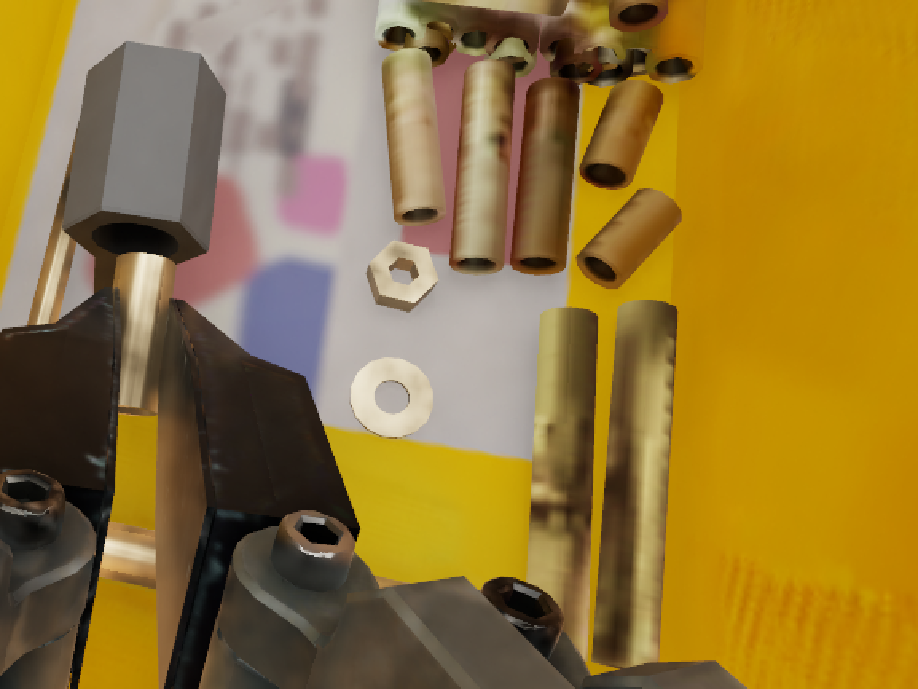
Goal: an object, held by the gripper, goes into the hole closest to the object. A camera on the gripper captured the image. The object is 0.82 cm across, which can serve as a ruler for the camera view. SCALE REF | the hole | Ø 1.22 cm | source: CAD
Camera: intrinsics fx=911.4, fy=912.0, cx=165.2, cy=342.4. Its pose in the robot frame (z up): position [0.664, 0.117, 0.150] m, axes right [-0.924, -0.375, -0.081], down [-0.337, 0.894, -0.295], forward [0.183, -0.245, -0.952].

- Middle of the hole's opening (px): (135, 241)

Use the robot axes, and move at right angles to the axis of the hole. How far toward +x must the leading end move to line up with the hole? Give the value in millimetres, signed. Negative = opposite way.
1.8

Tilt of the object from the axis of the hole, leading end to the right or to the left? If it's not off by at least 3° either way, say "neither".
neither
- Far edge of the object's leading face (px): (145, 271)

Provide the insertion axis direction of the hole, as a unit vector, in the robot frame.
[0.26, -0.96, 0.00]
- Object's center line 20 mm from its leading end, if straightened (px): (127, 403)
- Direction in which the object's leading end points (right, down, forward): [0.12, -0.97, 0.23]
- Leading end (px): (146, 262)

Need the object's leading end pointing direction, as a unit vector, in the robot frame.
[0.25, -0.97, 0.06]
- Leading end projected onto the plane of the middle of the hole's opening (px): (149, 243)

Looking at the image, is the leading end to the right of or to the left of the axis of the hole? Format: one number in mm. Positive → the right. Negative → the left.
1.9
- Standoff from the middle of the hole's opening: 3.0 mm
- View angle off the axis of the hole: 67°

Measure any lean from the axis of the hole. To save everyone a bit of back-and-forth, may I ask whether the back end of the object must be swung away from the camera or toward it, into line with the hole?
Toward
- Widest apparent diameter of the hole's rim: 88 px
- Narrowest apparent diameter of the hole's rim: 34 px
